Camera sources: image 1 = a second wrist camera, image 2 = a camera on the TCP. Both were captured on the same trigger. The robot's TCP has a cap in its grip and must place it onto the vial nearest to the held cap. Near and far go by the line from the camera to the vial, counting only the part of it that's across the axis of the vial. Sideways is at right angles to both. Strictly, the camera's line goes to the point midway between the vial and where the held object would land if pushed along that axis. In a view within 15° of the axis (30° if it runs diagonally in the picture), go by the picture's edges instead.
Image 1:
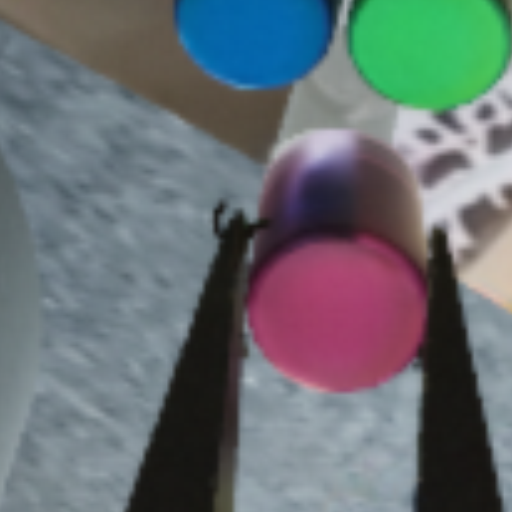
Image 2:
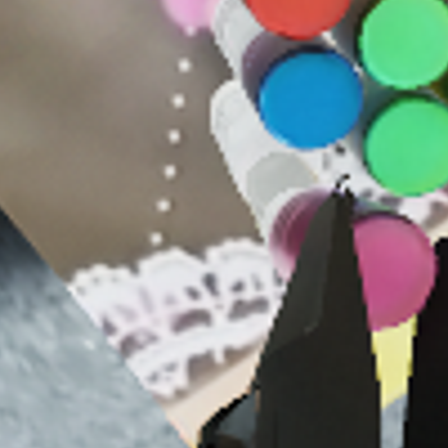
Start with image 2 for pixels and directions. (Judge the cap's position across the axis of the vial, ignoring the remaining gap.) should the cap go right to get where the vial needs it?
no

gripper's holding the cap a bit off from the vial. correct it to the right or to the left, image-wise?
to the left

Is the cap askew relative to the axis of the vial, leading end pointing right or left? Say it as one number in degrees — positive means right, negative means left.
-13

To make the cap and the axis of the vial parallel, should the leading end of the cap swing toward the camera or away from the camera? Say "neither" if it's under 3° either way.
neither

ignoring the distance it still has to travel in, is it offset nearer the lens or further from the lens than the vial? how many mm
further from the lens, 1 mm

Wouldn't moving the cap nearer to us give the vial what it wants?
Yes
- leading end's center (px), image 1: (340,203)
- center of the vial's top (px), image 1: (326,177)
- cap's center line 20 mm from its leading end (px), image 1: (338,297)
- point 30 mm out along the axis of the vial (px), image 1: (280,367)
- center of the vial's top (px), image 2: (300,225)
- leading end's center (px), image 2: (320,238)
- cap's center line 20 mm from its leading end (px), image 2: (372,267)
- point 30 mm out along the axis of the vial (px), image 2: (338,297)
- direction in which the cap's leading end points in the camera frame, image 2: [-0.30, -0.11, 0.95]
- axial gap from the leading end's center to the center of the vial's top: 5 mm
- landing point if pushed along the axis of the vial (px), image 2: (314,227)
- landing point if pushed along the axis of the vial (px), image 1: (346,175)

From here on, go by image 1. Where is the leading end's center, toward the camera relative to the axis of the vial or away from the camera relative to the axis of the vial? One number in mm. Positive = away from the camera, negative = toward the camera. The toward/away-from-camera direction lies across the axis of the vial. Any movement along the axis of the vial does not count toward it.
-1

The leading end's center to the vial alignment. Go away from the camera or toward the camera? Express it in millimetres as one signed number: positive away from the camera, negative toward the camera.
1

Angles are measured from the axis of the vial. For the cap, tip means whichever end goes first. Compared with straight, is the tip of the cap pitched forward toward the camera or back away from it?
The tip is pitched back away from the camera.

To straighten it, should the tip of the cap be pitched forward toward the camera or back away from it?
The tip should be pitched forward toward the camera.

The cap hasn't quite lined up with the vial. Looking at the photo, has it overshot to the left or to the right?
It has overshot to the right.

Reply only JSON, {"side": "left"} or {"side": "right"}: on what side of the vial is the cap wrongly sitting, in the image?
{"side": "right"}
